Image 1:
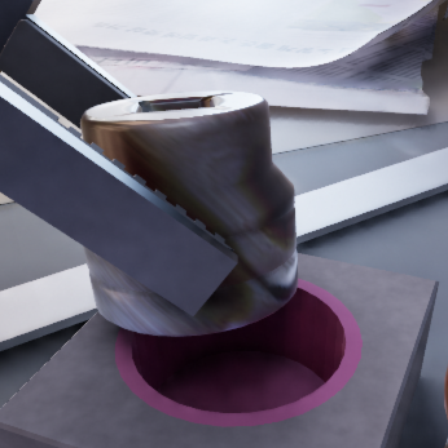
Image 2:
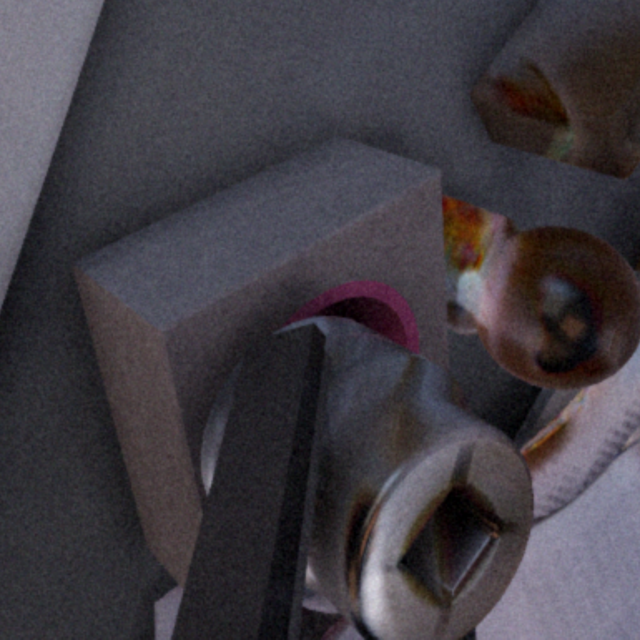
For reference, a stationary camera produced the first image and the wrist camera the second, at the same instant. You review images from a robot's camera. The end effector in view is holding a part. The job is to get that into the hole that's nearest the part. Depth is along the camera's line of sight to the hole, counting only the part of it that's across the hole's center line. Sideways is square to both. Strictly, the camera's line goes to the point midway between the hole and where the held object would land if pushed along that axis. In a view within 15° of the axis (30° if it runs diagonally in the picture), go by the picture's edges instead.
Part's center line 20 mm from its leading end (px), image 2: [373, 482]
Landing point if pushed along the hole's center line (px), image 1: [200, 311]
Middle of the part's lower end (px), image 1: [198, 290]
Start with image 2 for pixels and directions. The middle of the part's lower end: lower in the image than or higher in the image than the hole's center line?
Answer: Lower
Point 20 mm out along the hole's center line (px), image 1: [235, 254]
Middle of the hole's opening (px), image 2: [331, 402]
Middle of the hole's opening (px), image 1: [239, 336]
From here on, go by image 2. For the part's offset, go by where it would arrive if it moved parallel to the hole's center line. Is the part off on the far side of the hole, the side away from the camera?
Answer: No
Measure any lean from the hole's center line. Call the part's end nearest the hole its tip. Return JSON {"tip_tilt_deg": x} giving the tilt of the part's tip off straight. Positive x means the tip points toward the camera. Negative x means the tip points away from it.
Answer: {"tip_tilt_deg": -11}
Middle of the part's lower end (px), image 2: [304, 427]
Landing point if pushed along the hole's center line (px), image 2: [284, 413]
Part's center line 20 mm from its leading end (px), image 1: [186, 199]
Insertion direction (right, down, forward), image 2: [-0.61, -0.26, 0.75]
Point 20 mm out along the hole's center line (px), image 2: [409, 456]
